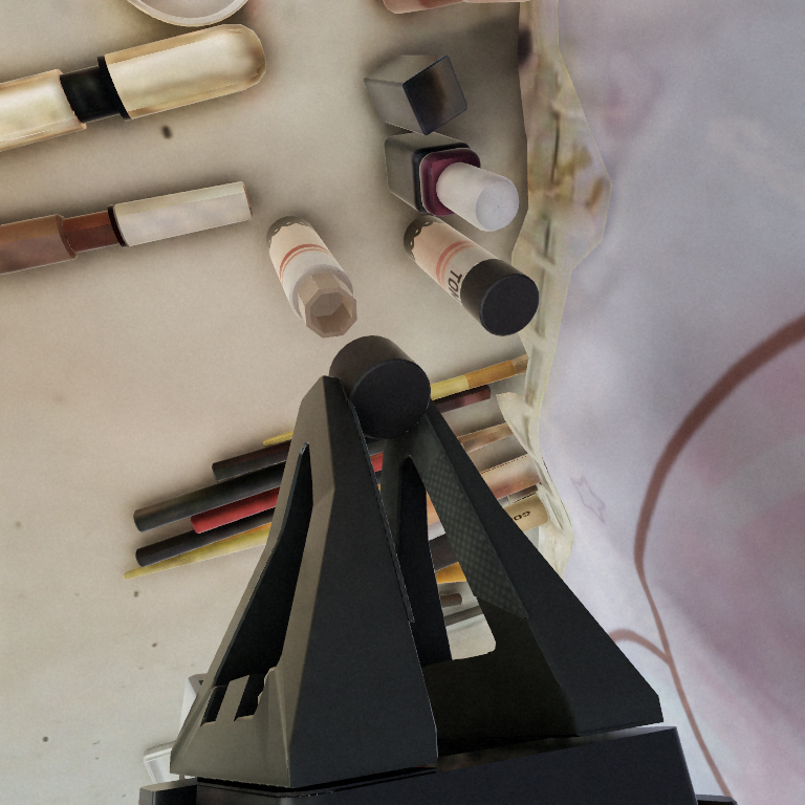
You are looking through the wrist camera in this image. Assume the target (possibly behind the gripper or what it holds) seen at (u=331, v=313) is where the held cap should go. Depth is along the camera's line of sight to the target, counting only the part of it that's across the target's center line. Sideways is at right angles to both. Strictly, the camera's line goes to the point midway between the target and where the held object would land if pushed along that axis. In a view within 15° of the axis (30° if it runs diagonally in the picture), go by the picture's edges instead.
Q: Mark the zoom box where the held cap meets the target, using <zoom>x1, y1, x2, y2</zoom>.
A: <zoom>260, 240, 480, 460</zoom>
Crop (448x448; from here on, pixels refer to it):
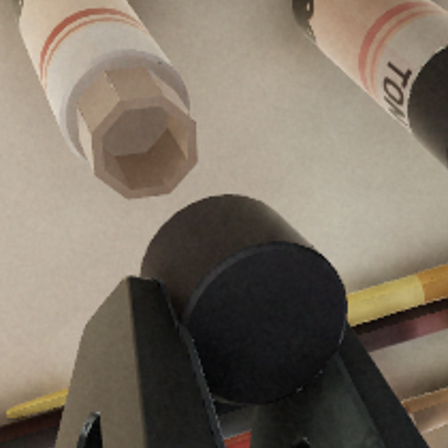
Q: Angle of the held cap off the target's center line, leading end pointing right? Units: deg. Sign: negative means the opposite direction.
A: -5
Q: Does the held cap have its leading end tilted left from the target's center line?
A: yes
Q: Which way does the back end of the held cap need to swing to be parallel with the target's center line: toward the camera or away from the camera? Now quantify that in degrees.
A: away, 1°
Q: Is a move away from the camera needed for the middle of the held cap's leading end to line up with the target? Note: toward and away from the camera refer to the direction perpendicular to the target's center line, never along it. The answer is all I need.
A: no
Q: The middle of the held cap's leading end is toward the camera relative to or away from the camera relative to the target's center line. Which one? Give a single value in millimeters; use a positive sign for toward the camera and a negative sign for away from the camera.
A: -5.5
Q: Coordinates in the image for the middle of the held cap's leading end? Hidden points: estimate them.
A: (218, 271)
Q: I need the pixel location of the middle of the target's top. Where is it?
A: (145, 149)
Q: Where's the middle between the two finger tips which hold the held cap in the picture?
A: (214, 321)
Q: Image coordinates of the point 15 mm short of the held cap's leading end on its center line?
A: (263, 325)
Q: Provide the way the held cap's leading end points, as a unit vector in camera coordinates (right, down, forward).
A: [-0.38, -0.43, 0.82]
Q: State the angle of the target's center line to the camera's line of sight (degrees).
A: 25°
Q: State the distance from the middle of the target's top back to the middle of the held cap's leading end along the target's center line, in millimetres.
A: 27.5 mm
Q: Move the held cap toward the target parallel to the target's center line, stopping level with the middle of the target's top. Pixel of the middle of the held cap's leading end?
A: (166, 179)
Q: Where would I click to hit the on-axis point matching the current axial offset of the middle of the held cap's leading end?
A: (194, 237)
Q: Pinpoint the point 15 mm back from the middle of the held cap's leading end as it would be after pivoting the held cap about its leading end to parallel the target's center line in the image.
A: (253, 334)
